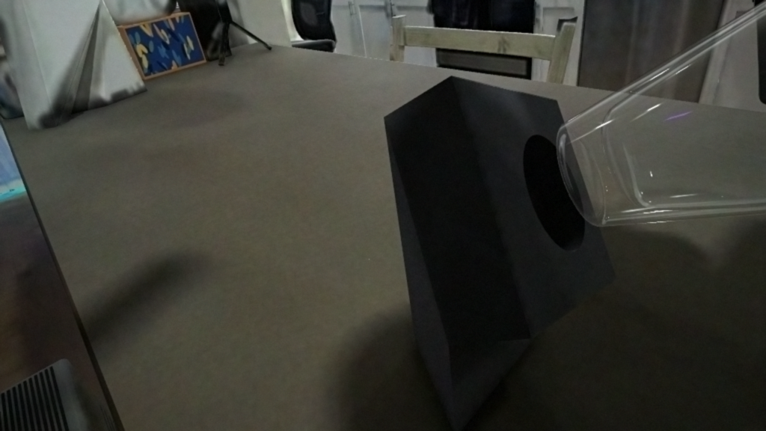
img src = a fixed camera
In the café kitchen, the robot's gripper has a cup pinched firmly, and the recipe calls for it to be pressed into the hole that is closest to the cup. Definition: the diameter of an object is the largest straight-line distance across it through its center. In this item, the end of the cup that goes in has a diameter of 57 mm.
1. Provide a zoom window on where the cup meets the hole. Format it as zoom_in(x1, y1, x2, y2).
zoom_in(356, 21, 766, 431)
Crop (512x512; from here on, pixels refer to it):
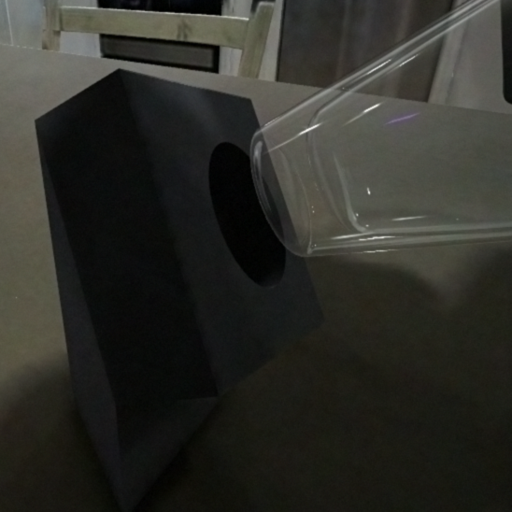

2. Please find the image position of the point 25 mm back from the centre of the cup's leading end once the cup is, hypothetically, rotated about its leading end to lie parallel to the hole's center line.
(354, 166)

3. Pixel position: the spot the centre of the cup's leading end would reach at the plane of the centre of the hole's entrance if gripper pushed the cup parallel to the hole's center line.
(247, 203)

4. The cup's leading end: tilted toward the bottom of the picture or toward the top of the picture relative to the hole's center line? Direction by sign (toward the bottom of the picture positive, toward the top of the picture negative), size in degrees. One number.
-1

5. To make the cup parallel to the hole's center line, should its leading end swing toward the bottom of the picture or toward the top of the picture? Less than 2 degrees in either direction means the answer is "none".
none

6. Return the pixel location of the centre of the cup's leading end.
(281, 191)

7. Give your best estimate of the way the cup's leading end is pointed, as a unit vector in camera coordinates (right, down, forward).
[-0.68, 0.26, 0.69]

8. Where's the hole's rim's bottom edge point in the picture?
(275, 286)

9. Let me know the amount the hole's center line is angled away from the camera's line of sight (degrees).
68

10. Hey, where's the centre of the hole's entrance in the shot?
(249, 213)

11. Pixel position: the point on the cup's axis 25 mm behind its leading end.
(354, 168)

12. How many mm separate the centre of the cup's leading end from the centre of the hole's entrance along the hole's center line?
13.4 mm

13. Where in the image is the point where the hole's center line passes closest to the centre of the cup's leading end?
(284, 202)

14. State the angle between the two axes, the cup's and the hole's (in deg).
1
